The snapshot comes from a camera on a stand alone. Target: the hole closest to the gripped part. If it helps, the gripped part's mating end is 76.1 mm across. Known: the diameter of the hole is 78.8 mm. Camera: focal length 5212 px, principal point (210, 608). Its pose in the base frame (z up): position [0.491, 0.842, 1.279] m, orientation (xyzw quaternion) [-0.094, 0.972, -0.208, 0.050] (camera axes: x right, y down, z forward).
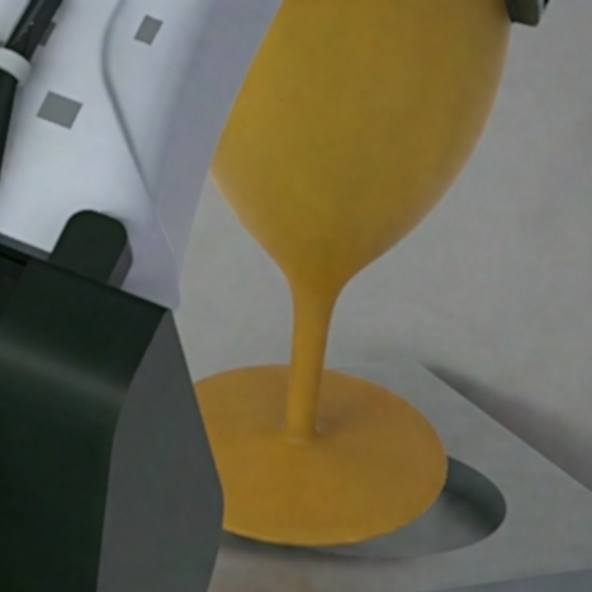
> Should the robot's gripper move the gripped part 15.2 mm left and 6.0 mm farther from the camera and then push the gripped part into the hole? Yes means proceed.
No. That move goes the wrong way. Swing the gripped part's back end 13° farther from the camera, pivoting on its leading end. Shift the gripped part 15.2 mm right and 6.0 mm farther from the camera. Then push it straight in.

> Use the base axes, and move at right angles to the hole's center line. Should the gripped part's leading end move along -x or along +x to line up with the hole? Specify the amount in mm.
14.3 mm -x

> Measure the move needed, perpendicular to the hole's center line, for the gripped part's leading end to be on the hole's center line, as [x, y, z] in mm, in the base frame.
[-14.3, -5.9, -5.3]

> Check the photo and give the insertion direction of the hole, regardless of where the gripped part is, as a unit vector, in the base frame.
[0.00, 0.67, -0.75]

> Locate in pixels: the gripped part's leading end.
(297, 456)

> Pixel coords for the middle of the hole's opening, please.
(353, 493)

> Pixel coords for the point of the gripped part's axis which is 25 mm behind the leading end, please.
(305, 376)

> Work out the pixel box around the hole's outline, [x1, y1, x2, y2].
[199, 432, 506, 557]

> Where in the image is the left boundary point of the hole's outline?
(199, 476)

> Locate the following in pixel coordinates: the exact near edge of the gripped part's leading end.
(286, 546)

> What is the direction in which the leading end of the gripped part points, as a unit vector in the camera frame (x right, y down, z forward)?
[-0.07, 0.79, 0.61]

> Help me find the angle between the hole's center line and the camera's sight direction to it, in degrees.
67

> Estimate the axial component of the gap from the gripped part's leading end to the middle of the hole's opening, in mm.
10.9

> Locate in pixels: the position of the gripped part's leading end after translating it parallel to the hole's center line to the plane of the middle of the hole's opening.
(292, 495)

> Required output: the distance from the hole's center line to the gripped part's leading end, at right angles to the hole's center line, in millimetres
16.4
